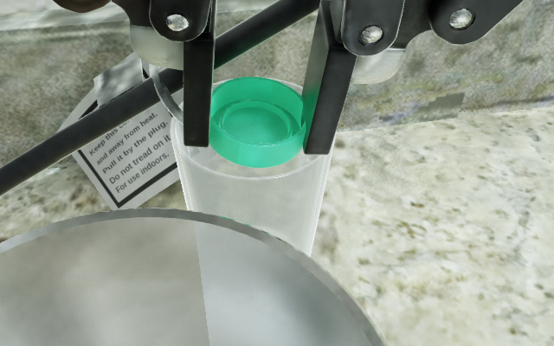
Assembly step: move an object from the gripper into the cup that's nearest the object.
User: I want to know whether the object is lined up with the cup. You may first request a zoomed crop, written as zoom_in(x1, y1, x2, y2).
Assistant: zoom_in(50, 0, 390, 340)
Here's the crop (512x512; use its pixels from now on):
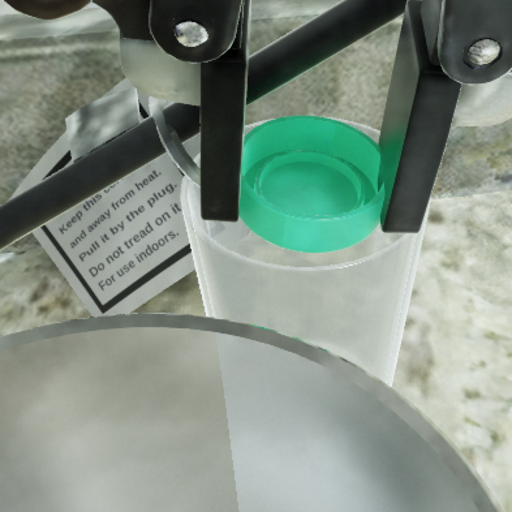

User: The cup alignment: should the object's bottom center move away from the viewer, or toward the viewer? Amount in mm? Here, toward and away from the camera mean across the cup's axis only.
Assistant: away, 10.8 mm

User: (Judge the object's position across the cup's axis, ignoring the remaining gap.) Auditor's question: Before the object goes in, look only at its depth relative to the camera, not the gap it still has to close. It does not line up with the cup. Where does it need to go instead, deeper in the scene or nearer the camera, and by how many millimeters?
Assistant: Deeper in the scene, 10.8 mm

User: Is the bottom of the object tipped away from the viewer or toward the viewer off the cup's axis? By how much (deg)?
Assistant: away, 4°
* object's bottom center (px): (308, 199)
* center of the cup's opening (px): (306, 184)
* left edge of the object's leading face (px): (231, 194)
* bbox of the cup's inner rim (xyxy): [187, 118, 424, 265]
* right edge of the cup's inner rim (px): (424, 184)
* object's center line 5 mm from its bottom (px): (311, 180)
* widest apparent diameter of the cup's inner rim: 237 px
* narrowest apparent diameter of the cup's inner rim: 147 px
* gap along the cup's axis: 4.6 mm
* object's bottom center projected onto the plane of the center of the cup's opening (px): (308, 217)
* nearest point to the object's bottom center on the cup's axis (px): (306, 166)
